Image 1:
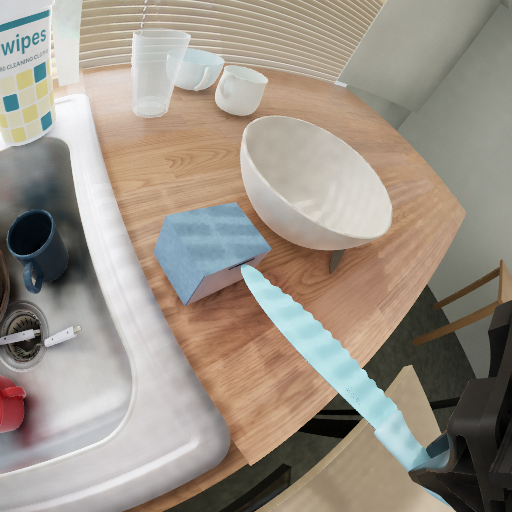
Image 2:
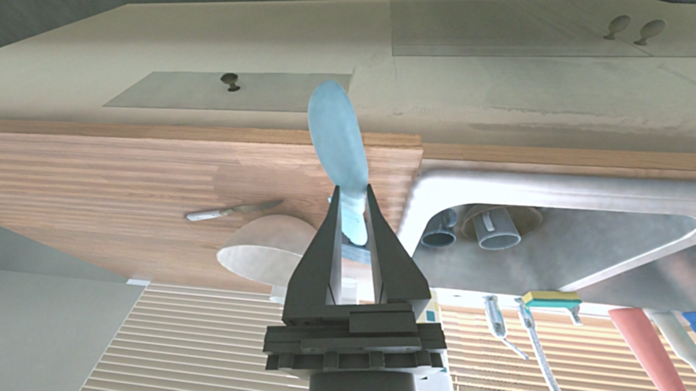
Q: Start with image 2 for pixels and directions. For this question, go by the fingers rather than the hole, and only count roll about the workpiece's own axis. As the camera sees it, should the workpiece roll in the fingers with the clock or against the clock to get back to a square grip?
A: against the clock

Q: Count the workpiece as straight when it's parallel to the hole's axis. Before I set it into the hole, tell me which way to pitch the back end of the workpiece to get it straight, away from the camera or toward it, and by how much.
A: Away from the camera by 14.6°

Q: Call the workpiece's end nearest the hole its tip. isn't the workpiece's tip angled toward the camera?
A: no

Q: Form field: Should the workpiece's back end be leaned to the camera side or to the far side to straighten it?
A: The back end should be leaned 14.6° to the far side.
